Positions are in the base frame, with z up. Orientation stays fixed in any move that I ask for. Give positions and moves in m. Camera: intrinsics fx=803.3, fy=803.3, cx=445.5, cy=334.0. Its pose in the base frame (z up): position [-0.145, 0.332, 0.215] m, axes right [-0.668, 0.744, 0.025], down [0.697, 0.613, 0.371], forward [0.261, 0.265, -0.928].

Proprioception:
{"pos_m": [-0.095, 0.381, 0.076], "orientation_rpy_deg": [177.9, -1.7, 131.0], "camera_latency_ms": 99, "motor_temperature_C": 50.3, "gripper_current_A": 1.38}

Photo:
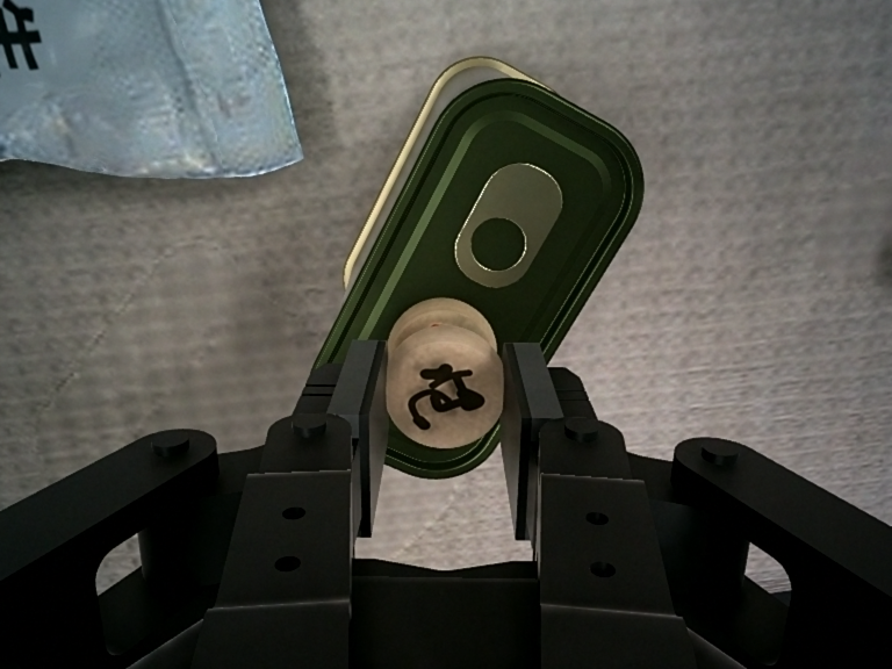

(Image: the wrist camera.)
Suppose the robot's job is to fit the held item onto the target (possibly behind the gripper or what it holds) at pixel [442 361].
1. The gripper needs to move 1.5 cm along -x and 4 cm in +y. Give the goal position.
[-0.110, 0.421, 0.076]
